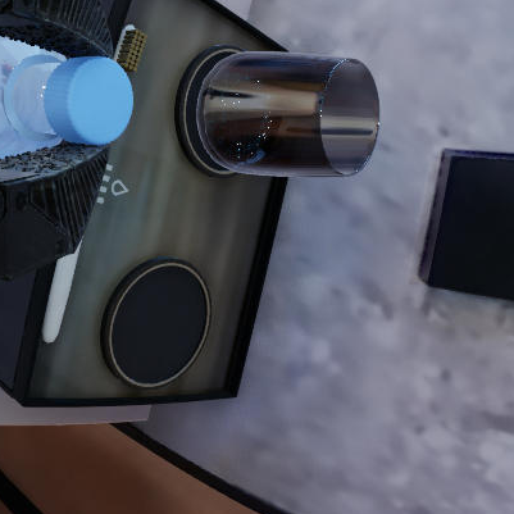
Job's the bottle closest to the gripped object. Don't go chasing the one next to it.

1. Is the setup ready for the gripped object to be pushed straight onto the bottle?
Not yet. Tilt the gripped object's rear end 6° closer to the camera, pivoting on its leading end. Shift the gripped object 6.9 mm closer to the camera. Then push it straight on.
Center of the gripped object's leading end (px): x=77, y=100
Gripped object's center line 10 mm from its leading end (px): x=95, y=100
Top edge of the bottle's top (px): x=58, y=62
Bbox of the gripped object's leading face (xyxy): [43, 57, 109, 143]
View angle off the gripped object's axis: 38°
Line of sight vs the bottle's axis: 30°
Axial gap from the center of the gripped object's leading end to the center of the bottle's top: 3.6 mm
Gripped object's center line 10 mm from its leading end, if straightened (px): x=93, y=101
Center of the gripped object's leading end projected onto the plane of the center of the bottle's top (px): x=72, y=100
